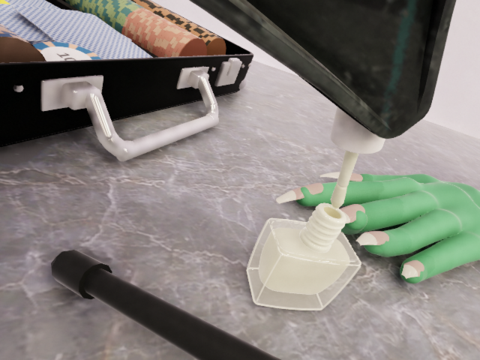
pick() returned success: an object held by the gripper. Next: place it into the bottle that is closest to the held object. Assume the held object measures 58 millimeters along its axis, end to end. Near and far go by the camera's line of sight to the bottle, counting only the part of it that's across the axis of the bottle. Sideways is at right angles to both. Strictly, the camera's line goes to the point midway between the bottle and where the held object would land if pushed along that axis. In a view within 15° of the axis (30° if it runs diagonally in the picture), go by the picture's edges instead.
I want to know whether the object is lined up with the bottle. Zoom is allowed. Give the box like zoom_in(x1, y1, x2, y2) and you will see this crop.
zoom_in(280, 120, 400, 240)
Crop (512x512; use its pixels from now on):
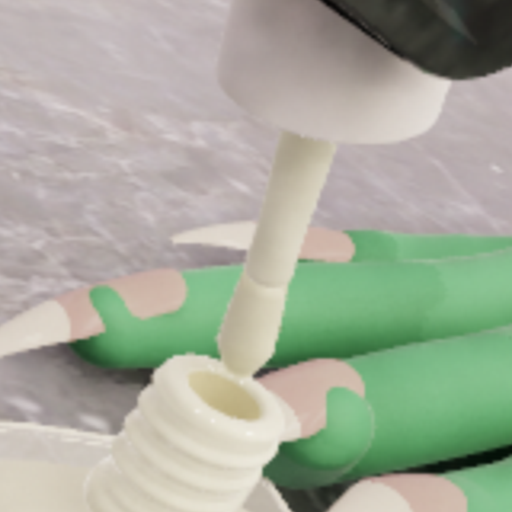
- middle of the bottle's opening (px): (225, 393)
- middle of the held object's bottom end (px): (237, 369)
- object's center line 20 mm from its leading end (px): (298, 170)
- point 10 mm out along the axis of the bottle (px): (287, 304)
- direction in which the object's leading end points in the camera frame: [-0.04, 0.80, 0.60]
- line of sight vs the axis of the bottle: 61°
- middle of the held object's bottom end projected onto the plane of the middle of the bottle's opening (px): (223, 389)
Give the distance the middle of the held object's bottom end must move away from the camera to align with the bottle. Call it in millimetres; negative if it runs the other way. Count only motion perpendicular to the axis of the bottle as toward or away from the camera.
0
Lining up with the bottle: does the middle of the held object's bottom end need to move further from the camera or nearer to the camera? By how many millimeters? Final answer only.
0 mm
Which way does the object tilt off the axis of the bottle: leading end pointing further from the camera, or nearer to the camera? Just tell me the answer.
further
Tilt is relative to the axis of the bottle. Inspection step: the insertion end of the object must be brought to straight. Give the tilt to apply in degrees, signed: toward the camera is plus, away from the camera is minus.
12°
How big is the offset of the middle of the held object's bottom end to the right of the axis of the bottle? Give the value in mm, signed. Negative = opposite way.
0
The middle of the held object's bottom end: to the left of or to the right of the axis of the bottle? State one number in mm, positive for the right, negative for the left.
0
